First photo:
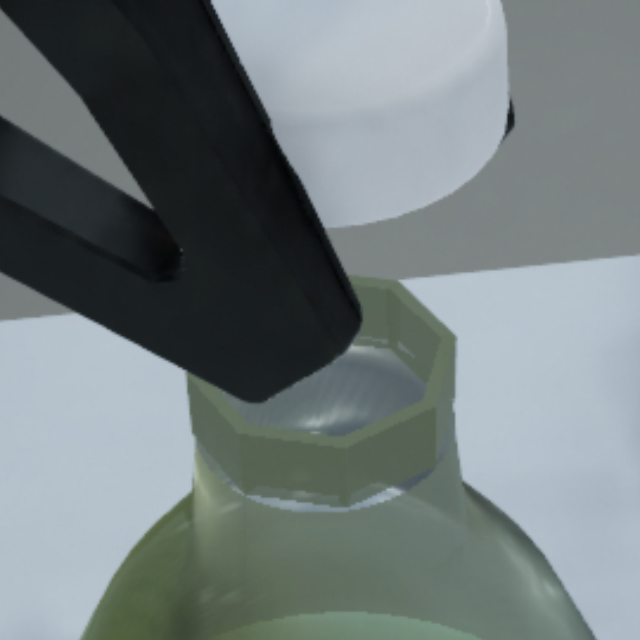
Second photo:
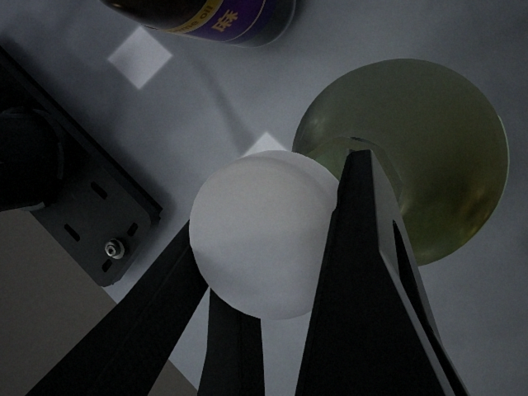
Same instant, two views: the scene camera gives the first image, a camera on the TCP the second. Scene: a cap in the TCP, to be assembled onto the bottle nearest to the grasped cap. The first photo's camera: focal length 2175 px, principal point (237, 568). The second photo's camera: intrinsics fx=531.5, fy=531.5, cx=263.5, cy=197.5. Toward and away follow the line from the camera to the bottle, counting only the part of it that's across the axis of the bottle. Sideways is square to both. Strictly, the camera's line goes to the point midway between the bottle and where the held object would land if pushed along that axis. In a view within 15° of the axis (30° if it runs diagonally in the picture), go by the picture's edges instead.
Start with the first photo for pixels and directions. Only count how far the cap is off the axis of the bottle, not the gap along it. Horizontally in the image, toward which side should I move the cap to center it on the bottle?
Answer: The left.
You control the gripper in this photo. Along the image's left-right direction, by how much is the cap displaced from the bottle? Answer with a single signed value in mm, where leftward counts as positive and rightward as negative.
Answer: -2.0 mm
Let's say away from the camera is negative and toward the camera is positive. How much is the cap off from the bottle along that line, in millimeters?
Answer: -7.4 mm
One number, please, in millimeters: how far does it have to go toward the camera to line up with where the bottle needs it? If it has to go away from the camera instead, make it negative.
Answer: +7.4 mm
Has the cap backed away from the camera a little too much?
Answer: Yes
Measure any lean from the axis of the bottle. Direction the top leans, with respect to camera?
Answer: Away from the camera.
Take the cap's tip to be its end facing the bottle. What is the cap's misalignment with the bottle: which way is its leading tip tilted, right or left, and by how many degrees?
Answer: Right, 3 degrees
